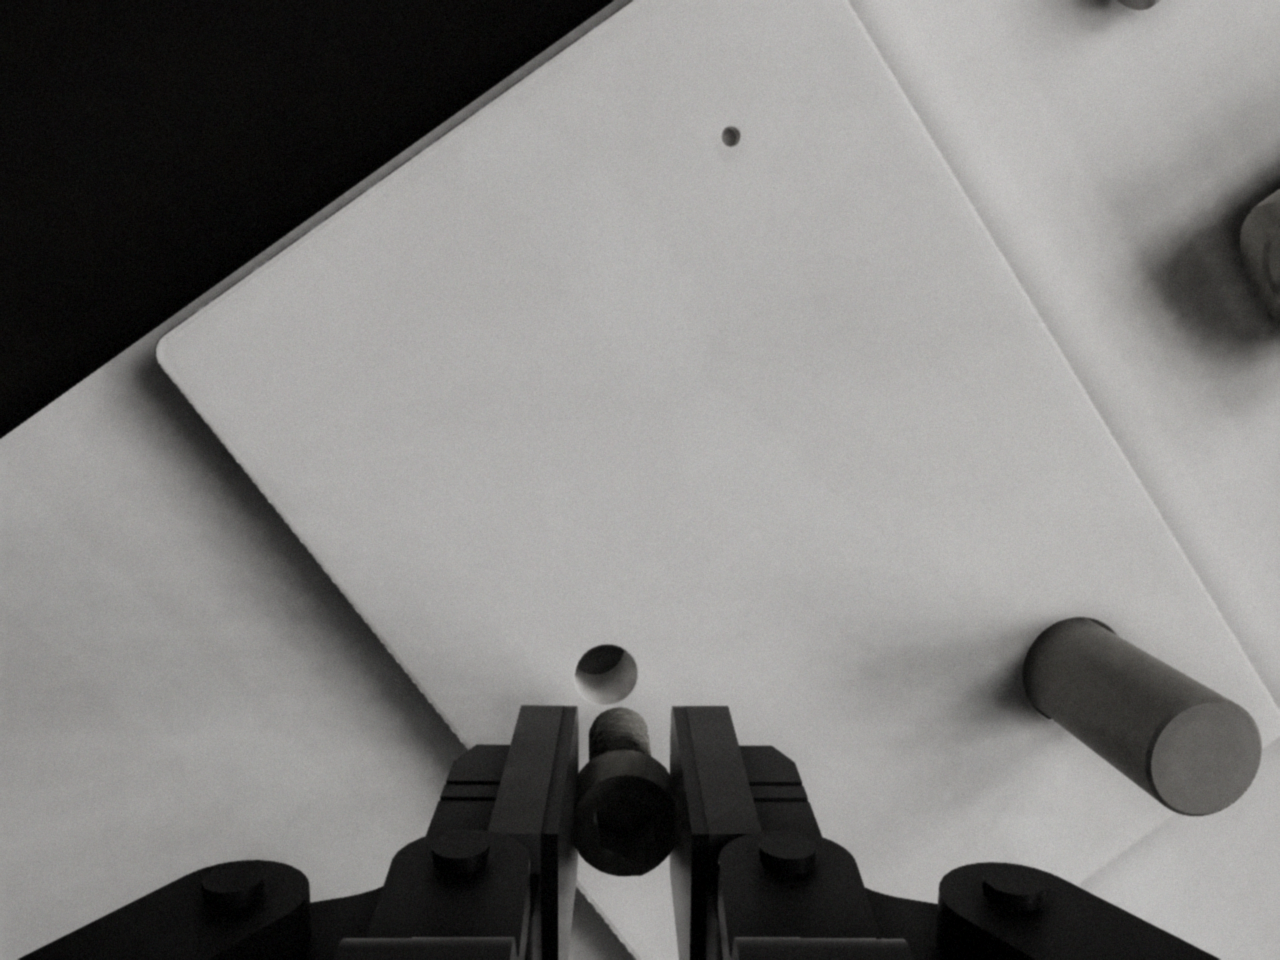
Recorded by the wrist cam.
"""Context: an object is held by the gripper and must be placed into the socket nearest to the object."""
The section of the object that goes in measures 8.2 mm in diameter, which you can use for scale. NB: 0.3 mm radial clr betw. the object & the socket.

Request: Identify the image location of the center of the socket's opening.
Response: x=606, y=675

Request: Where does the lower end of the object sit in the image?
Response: x=618, y=735

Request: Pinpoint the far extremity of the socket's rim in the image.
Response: x=615, y=702

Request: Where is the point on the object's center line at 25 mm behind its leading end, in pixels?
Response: x=624, y=814

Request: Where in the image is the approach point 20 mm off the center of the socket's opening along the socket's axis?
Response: x=623, y=723

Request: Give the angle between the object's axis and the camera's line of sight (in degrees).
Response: 22°

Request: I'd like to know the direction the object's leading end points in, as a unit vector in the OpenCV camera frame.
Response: [-0.04, -0.18, 0.98]

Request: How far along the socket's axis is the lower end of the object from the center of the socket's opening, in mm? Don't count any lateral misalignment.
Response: 12 mm

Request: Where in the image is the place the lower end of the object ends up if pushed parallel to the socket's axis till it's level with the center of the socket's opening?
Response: x=608, y=704

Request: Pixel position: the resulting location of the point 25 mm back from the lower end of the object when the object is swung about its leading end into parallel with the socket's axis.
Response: x=644, y=812

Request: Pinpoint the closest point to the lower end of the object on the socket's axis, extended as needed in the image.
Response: x=616, y=703

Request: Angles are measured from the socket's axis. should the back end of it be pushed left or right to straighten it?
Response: right

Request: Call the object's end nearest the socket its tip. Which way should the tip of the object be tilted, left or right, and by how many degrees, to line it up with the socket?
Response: Left, 5 degrees

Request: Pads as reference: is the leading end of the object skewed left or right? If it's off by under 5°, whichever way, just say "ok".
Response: ok

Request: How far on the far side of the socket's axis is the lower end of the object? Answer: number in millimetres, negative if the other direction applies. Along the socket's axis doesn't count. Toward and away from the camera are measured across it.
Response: +4

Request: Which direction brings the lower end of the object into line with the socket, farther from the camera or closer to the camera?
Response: closer

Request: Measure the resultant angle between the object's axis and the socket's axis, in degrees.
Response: 6°
